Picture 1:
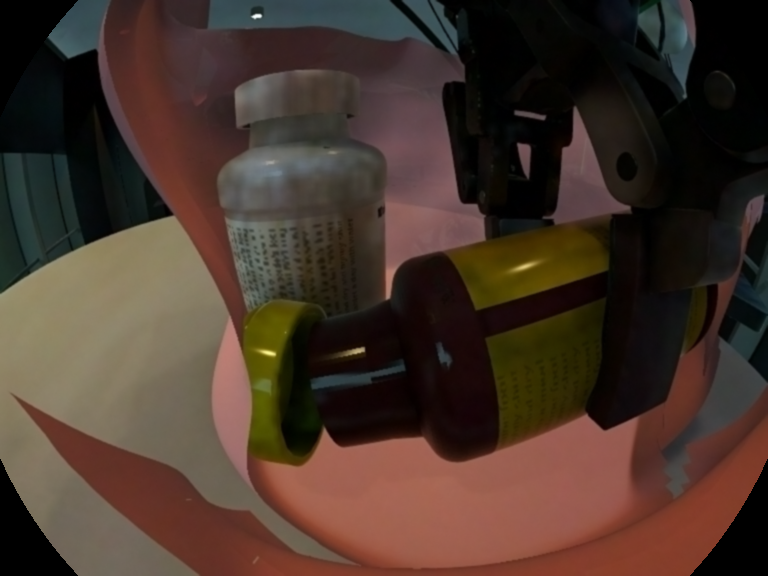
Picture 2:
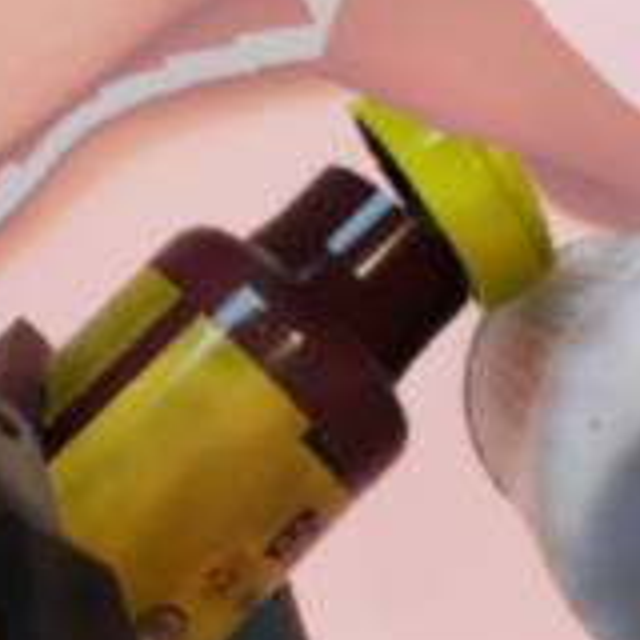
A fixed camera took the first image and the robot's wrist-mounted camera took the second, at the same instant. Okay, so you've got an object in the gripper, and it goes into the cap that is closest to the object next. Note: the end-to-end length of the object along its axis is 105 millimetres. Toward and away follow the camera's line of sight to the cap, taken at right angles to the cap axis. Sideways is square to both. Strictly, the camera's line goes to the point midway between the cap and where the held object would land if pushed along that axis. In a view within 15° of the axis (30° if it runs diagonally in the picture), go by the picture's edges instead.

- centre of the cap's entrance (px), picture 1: (311, 385)
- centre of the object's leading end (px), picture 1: (333, 383)
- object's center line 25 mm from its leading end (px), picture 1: (436, 360)
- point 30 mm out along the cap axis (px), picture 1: (438, 396)
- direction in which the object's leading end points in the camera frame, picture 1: [-0.97, 0.24, 0.04]
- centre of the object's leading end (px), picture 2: (394, 237)
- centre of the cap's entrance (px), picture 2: (416, 209)
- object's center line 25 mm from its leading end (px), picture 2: (283, 348)
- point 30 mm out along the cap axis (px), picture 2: (258, 313)
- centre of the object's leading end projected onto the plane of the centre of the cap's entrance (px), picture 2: (422, 218)
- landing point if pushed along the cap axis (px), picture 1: (313, 380)
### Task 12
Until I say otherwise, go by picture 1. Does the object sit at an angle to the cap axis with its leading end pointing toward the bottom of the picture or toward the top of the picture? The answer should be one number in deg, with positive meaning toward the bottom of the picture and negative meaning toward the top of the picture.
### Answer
+17
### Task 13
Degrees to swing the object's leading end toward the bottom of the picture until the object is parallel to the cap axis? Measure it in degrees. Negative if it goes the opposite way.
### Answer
-17
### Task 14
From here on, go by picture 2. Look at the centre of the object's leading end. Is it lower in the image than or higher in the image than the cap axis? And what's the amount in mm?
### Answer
lower, 1.7 mm
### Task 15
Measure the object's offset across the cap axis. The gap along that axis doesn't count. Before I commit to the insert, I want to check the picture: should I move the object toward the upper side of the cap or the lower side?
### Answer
Move it toward the upper side in the picture.
